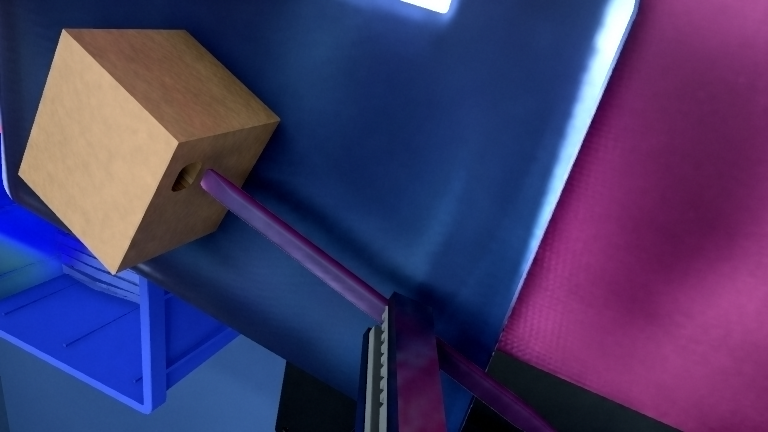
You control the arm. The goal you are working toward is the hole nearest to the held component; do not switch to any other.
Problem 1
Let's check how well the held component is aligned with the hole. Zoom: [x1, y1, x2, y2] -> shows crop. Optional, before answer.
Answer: [160, 120, 310, 270]
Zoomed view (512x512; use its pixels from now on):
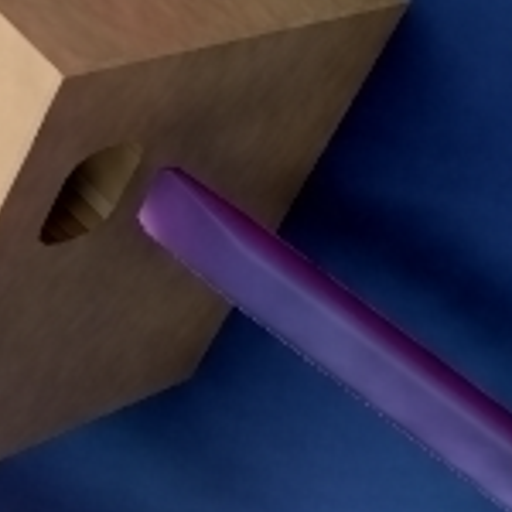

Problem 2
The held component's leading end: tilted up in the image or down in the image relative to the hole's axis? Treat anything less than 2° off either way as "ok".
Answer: Down

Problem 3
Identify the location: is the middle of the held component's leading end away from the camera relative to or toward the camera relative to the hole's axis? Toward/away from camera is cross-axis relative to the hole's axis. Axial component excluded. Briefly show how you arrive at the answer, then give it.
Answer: Leading end at (150,191), hole at (91,193)
Gap along the axis ≈ 4.7 mm
Pushed straight in, it lands at (115,156)
Its miss has a component of 10.9 px toward the camera
Scale that way ≈ 4.91 px/mm
Offset = 10.9 / 4.91 = 2.2 mm
So: Toward
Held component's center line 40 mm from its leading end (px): (503,457)
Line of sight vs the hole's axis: 65°
